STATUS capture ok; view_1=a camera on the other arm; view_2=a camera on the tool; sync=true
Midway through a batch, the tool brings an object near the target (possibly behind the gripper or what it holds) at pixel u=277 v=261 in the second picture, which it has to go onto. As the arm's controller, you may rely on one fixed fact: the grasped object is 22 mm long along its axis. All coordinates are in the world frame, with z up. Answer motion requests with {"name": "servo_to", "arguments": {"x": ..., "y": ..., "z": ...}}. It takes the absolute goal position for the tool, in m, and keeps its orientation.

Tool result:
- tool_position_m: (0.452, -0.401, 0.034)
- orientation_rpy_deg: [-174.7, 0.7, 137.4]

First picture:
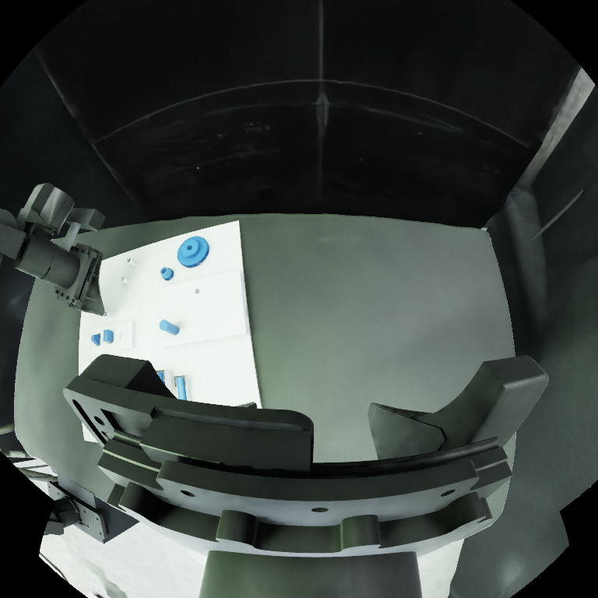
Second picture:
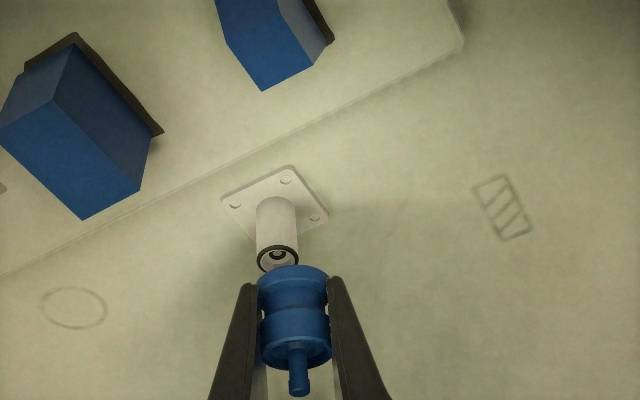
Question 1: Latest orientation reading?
[-174.7, 0.7, 137.4]
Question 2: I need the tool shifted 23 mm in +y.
{"name": "servo_to", "arguments": {"x": 0.452, "y": -0.378, "z": 0.034}}
